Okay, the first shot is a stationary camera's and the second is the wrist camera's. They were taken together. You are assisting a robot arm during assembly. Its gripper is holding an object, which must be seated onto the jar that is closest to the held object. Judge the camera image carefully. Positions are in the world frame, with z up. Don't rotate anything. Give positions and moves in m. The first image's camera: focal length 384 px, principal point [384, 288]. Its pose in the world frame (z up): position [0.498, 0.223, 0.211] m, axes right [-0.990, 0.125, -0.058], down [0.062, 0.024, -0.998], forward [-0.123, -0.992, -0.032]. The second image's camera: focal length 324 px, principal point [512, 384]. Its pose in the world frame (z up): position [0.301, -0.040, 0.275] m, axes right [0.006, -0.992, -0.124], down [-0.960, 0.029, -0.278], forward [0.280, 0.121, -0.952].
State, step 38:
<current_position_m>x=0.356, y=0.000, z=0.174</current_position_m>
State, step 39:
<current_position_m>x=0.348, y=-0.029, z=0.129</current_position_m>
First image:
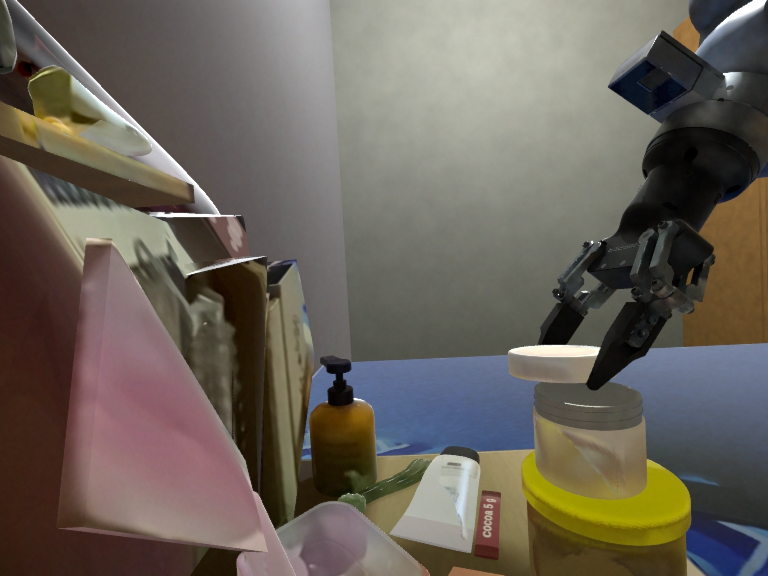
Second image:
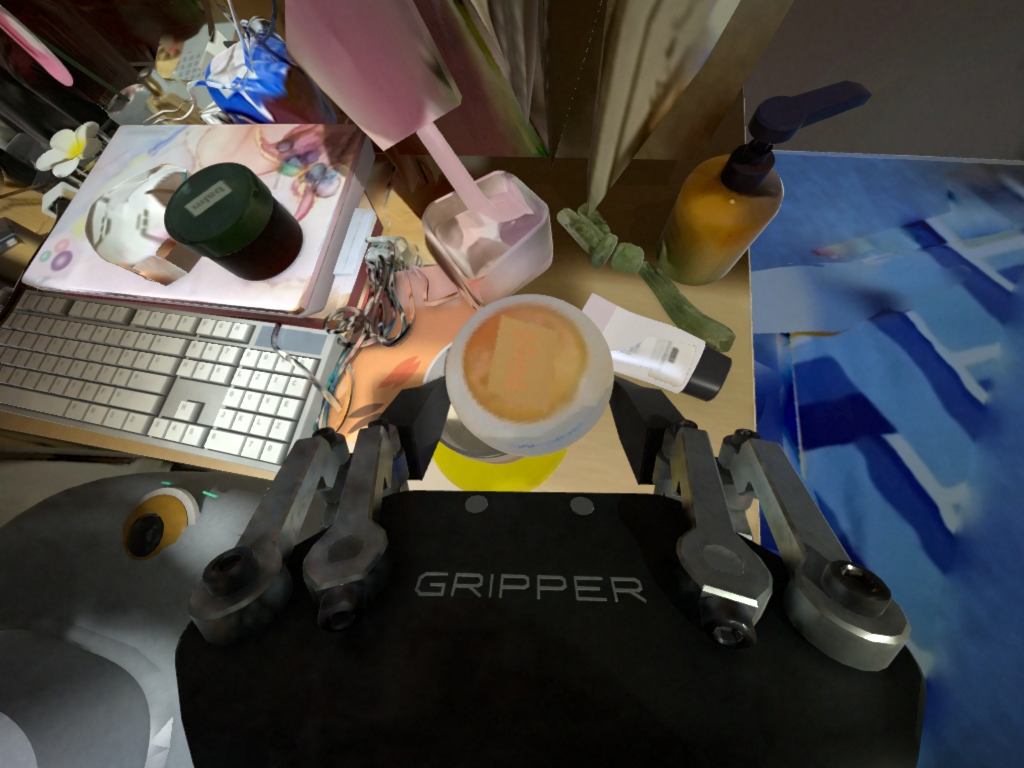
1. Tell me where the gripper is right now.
x=0.348, y=-0.029, z=0.129
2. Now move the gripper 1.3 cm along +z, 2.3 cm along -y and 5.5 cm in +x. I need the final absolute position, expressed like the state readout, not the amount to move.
x=0.403, y=-0.052, z=0.142
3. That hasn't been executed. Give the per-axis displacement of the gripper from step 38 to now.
x=-0.008, y=-0.029, z=-0.045
